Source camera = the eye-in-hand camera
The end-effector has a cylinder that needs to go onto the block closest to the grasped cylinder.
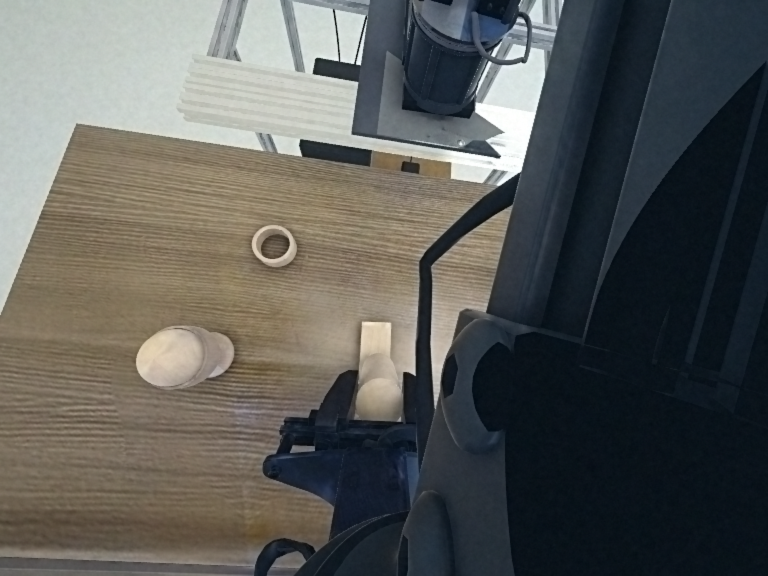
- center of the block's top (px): (375, 352)
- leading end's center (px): (378, 369)
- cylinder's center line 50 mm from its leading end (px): (378, 384)
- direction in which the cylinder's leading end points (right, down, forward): [-0.03, 0.07, 1.00]
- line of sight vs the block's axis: 4°
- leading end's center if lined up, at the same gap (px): (376, 352)
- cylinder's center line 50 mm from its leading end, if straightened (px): (383, 374)
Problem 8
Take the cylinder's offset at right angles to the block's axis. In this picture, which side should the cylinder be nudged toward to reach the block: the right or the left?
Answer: It should be nudged toward the left.
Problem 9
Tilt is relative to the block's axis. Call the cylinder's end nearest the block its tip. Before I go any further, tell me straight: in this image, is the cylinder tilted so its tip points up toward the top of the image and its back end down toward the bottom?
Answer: Yes
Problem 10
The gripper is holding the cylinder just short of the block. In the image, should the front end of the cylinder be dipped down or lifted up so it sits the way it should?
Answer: down
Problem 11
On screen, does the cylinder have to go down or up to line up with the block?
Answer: Up
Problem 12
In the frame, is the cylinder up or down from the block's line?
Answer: It's down from the line in the frame.
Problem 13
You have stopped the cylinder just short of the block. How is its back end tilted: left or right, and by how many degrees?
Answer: Left, 4°
